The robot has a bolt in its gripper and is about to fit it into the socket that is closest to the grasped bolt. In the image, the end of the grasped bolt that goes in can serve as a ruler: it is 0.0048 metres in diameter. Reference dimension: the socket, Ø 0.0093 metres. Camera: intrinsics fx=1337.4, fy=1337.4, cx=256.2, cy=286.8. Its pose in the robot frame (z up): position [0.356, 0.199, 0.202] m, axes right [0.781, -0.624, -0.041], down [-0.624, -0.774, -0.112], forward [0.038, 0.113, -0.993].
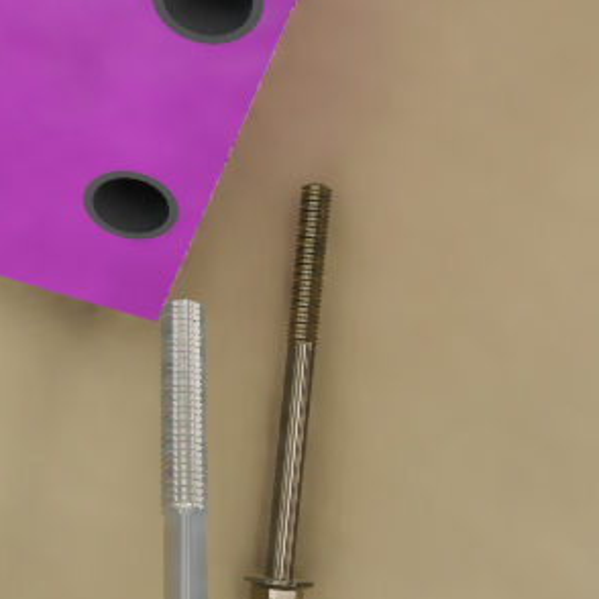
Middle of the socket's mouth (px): [130, 206]
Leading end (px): [182, 306]
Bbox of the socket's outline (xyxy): [92, 177, 169, 233]
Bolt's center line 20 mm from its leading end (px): [184, 474]
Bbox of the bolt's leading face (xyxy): [160, 294, 204, 318]
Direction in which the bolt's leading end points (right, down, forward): [-0.04, -0.83, 0.55]
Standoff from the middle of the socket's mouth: 17.6 mm
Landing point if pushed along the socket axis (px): [204, 193]
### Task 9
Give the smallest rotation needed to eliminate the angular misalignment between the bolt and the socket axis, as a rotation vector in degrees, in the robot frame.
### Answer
[-9, 2, -7]
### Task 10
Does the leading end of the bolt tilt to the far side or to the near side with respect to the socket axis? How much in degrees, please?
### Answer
6 deg to the near side
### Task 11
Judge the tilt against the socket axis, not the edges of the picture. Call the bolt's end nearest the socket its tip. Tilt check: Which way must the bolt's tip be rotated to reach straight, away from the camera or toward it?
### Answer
The tip must be rotated 6° away from the camera.
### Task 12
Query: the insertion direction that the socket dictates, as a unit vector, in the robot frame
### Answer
[0.58, 0.58, -0.57]
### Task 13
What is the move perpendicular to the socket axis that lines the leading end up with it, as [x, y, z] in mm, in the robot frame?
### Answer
[-7.7, 4.9, -2.8]
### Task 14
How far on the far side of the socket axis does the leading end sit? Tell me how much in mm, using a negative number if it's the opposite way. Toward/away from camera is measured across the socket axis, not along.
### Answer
-4.9
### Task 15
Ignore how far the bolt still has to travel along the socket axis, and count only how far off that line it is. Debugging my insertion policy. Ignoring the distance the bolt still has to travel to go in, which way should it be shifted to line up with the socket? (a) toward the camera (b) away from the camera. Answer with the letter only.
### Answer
b
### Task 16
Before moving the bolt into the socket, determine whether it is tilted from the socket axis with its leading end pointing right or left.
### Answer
Left
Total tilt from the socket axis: 12 deg
